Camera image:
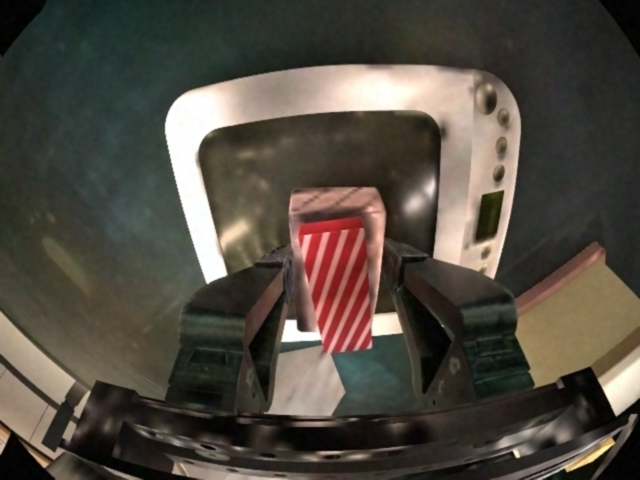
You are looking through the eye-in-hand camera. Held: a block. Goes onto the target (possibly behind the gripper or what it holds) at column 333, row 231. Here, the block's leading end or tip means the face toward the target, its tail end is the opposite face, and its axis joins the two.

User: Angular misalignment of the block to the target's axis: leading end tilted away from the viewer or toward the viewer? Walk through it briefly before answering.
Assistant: Leading end at (334,253)
20 mm back along its center line: (336,281)
If it were straight, that would be at (336,277)
The difference has a component of 3.7 px away from the viewer
At about 1.88 px/mm, that's 3.7 / 1.88 = 2.0 mm
Its tail end leans asin(2.0 / 20) = 6° that way, so its leading end points toward the viewer
Answer: toward
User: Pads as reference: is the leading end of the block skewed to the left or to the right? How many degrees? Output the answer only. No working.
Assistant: 0°
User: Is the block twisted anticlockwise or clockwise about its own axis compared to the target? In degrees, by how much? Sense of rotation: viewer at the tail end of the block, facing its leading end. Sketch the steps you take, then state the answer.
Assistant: Across its leading end, its midline runs from (295,253) to (373,252)
Matched to the target, that would run from (295,256) to (373,250)
So it's rolled about 5° clockwise
Answer: clockwise, 5°
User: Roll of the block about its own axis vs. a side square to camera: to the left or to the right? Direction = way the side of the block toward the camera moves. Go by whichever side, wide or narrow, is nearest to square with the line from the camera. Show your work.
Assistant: Across its leading end, its midline runs from (295,253) to (373,252)
Square to the camera, that would run from (295,256) to (373,250)
So it's rolled about 5° to the right
Answer: right
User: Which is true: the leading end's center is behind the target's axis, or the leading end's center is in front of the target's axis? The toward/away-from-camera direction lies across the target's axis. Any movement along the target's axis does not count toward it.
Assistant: behind
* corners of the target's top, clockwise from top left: (156,95), (483,67), (451,327), (228,343)
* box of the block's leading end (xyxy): [291, 186, 380, 304]
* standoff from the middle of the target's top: 8.6 mm
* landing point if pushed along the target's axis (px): (333,244)
